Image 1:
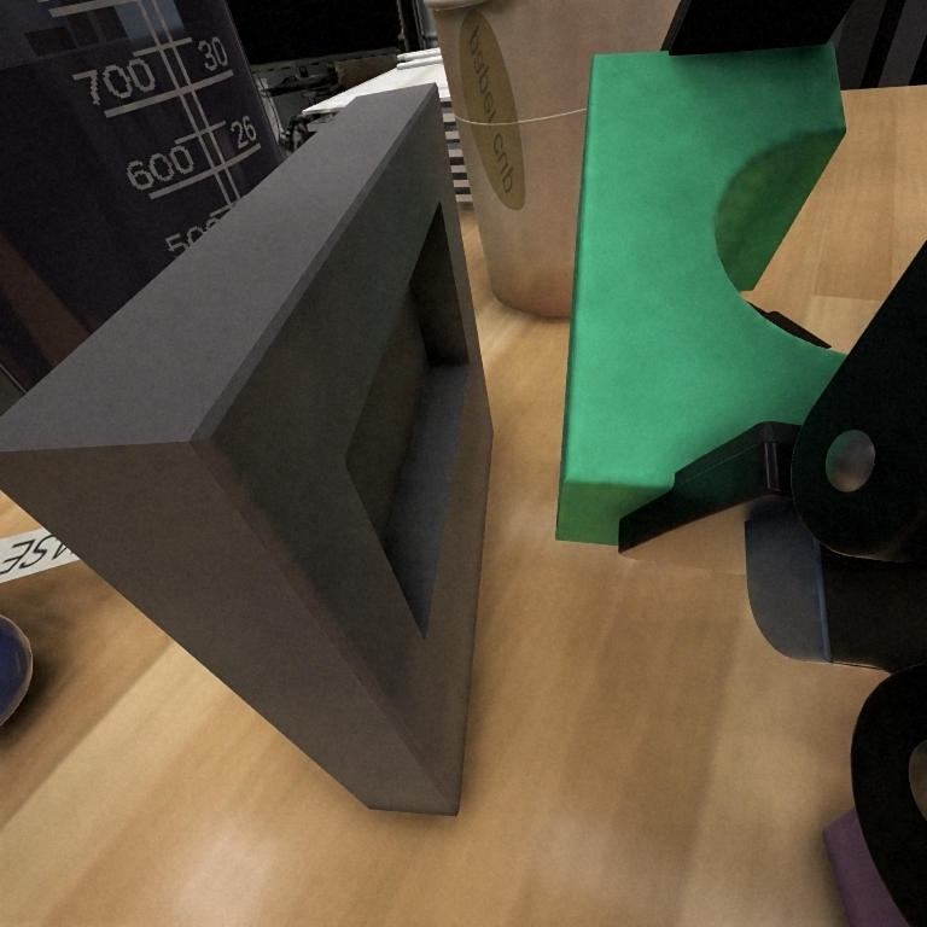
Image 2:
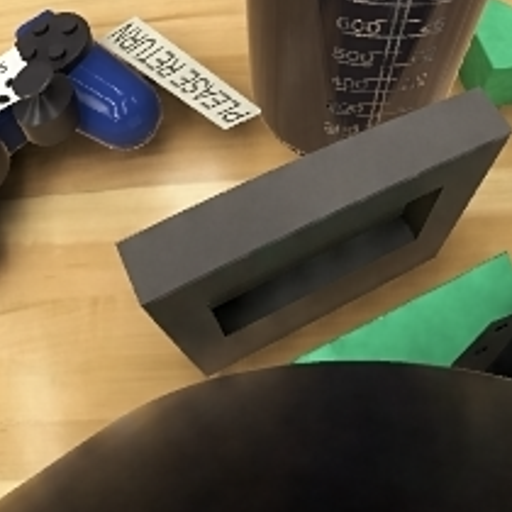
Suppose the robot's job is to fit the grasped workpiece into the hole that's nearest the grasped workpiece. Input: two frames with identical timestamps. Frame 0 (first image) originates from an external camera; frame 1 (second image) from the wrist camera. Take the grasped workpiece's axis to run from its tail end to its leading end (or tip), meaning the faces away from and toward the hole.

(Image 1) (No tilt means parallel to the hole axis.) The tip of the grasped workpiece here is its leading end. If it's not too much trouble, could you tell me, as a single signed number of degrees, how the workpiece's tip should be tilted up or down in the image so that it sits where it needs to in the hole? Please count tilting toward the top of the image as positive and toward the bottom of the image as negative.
-6.6°
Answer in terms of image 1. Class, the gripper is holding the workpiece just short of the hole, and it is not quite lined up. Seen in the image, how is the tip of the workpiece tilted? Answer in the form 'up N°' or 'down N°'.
up 6.6°
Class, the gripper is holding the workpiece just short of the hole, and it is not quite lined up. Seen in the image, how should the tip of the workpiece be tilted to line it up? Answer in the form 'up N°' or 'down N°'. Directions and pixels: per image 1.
down 6.6°
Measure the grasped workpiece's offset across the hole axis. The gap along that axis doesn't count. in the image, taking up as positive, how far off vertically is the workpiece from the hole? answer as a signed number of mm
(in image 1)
+12.1 mm
